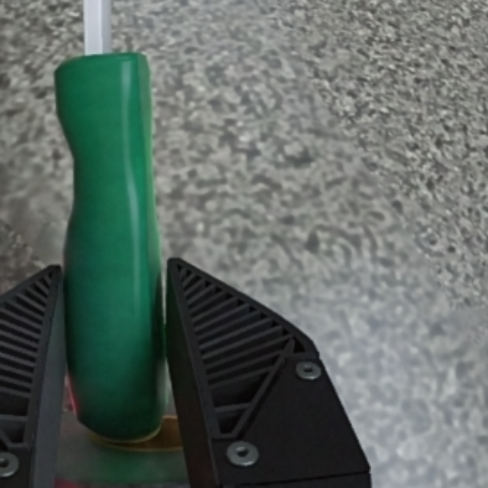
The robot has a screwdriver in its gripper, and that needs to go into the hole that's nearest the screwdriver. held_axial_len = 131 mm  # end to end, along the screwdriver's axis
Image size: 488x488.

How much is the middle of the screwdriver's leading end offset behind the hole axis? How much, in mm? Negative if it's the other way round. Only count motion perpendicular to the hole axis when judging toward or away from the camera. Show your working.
Leading end at [127, 432], hole at [153, 432]
Gap along the axis ≈ 1.8 mm
Pushed straight in, it lands at [127, 439]
Its miss has a component of 5.1 px toward the viewer
Scale that way ≈ 1.17 px/mm
Offset = 5.1 / 1.17 = 4.4 mm
So: -4.4

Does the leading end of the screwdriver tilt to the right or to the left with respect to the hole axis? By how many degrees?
0°

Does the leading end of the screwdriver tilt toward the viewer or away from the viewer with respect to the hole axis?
away
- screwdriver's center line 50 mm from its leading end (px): [114, 248]
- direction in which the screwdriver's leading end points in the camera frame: [0.04, 0.97, 0.25]
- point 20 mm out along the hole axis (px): [148, 361]
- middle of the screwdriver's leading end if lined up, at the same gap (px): [153, 425]
